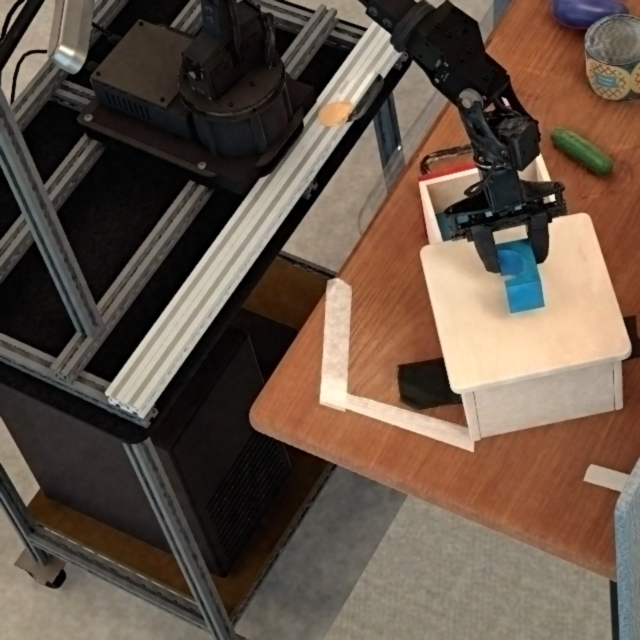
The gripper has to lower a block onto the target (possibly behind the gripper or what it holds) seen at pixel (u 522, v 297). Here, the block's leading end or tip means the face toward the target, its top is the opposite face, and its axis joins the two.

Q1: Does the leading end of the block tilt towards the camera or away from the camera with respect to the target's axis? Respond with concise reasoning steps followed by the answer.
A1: If it were straight, the block would be seen about 35° from end-on
It's seen about 51° from end-on
Its top leans 51 - 35 = 16° away from the camera, so its leading end points towards the camera
=> towards
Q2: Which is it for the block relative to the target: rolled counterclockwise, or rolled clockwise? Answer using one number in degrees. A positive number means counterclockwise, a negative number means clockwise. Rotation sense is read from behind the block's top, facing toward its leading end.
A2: -1
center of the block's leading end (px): [521, 288]
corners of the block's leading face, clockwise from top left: [499, 269], [532, 263], [545, 307], [510, 314]
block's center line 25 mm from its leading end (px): [518, 265]
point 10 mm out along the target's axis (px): [522, 290]
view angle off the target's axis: 35°
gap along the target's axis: 15.1 mm
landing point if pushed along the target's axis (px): [522, 298]
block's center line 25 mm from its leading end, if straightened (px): [520, 270]
